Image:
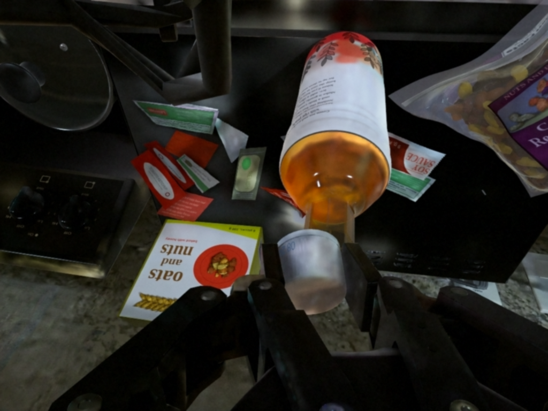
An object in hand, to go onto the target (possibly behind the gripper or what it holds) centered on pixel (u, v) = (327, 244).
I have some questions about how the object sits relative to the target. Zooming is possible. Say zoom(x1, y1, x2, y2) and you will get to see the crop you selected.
zoom(240, 190, 390, 340)
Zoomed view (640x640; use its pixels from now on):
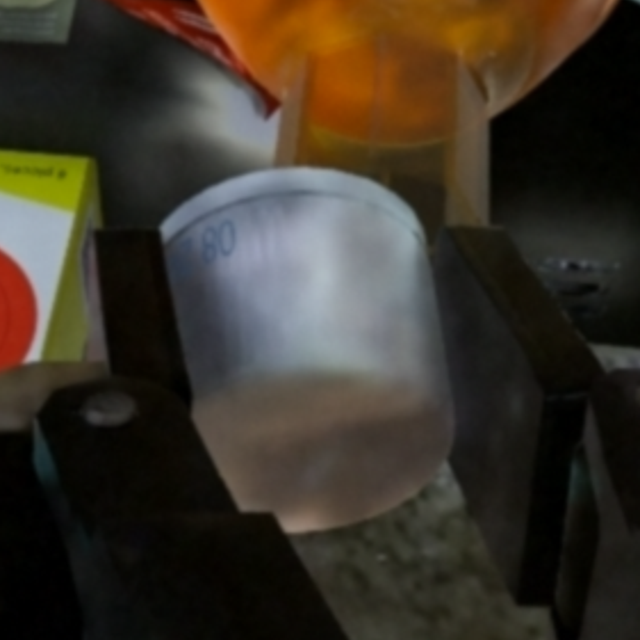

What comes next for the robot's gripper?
Tilt the object's back end 10° left, pivoting on its leading end. Shift the object 9.8 mm right and 7.5 mm farther from the camera. Then push it straight on.
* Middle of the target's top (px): (375, 232)
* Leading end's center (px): (285, 264)
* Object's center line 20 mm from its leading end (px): (303, 419)
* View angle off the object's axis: 50°
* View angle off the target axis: 50°
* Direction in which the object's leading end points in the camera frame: [-0.03, -0.68, 0.74]
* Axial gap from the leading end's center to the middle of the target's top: 12.0 mm
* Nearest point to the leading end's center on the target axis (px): (371, 315)
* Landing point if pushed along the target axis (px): (293, 182)
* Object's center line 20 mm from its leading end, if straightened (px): (270, 420)
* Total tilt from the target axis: 10°
